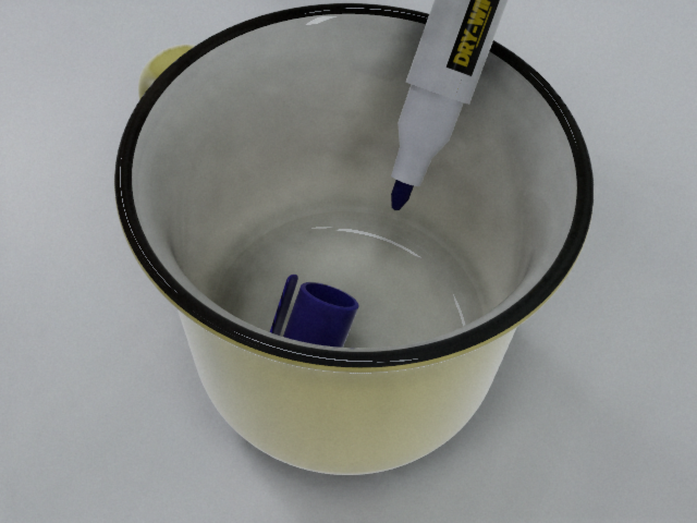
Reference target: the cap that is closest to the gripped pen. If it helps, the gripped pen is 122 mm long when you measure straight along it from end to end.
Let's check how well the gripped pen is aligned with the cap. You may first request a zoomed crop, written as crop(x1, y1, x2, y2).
crop(240, 110, 530, 400)
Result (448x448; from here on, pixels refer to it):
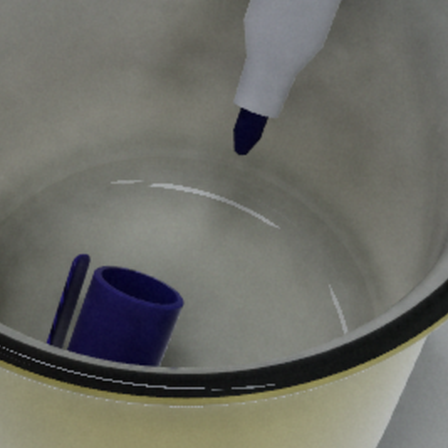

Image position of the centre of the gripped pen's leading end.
(239, 155)

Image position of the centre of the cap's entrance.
(139, 285)

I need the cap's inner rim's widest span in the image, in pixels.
80 px

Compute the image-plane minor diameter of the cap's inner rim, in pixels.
25 px

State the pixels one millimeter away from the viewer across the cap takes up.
1.9

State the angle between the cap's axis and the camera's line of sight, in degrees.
72°

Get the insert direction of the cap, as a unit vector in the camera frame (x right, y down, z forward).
[-0.34, 0.91, 0.25]

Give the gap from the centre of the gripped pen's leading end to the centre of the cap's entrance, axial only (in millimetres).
26.5 mm

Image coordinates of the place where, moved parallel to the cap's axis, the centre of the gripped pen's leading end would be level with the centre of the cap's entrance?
(180, 309)

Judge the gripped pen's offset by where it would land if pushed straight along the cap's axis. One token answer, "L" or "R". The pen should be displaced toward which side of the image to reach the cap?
L

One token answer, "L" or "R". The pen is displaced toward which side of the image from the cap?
R

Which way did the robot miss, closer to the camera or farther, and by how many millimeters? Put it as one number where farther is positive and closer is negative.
-4.0 mm

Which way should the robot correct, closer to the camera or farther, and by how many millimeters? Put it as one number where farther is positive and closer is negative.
+4.0 mm
